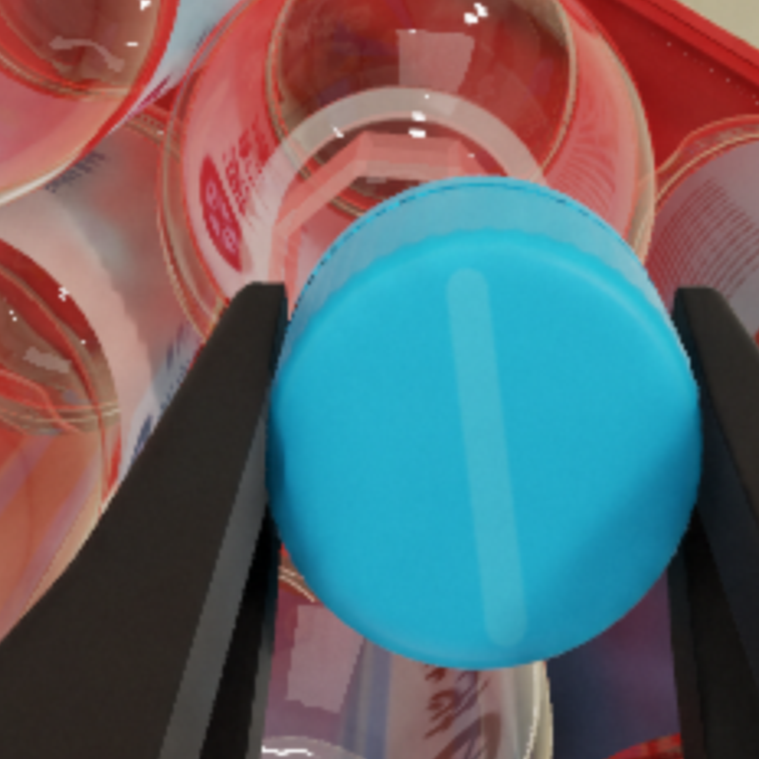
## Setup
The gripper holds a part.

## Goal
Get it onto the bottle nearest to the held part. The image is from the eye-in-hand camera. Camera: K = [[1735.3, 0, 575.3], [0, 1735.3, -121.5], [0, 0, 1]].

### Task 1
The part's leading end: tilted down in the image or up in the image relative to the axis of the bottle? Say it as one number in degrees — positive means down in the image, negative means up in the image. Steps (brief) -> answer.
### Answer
Leading end at (478, 369)
20 mm back along its center line: (486, 455)
If it were straight, that would be at (484, 455)
The difference has a component of 0.5 px up in the image
At about 15.46 px/mm, that's 0.5 / 15.46 = 0.0 mm
Its back end leans asin(0.0 / 20) = 0° that way
Final answer: 0
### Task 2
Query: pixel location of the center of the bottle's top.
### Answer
(395, 290)
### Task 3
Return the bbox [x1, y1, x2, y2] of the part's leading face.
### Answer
[282, 175, 670, 564]
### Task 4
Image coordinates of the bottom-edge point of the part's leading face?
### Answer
(478, 564)
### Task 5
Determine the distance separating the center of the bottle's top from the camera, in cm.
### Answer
15.9 cm
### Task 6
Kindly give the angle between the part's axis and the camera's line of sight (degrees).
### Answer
16
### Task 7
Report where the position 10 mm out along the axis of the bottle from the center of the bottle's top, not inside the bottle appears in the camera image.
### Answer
(392, 318)
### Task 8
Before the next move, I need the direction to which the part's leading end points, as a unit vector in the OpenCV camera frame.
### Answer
[-0.08, 0.01, 1.00]
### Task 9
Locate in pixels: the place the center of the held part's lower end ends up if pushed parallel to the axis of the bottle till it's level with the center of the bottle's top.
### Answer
(473, 300)
